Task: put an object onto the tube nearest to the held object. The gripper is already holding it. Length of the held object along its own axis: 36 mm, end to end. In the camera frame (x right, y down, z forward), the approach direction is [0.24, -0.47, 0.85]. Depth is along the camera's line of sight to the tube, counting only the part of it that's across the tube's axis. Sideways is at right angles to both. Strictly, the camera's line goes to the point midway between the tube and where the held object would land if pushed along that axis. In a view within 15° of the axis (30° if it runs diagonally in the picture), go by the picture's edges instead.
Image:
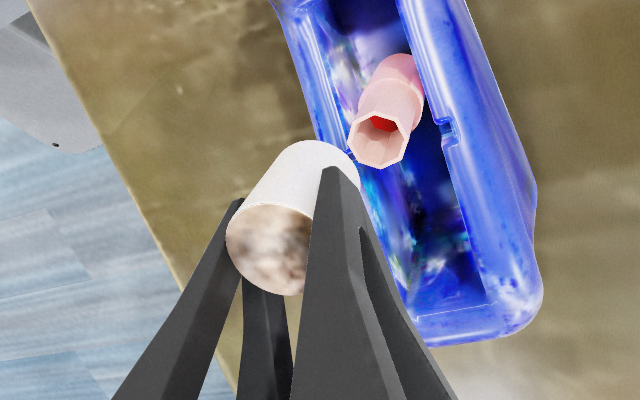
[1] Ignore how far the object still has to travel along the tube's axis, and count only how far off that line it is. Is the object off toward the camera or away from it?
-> away
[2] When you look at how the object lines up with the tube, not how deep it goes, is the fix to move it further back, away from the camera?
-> No
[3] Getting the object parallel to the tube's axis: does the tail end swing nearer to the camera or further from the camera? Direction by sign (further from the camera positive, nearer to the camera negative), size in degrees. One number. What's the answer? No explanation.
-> -1.1
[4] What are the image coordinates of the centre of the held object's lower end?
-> (316, 181)
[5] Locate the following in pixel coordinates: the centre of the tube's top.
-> (377, 140)
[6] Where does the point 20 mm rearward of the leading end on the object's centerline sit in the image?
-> (297, 216)
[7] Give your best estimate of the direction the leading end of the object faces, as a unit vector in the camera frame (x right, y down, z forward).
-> [0.24, -0.48, 0.84]
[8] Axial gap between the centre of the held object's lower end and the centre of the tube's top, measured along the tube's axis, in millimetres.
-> 31 mm
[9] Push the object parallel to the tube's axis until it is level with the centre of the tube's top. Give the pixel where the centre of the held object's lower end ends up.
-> (338, 141)
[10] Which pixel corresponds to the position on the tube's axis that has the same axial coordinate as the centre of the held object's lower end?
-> (361, 181)
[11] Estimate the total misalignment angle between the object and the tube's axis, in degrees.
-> 1.2
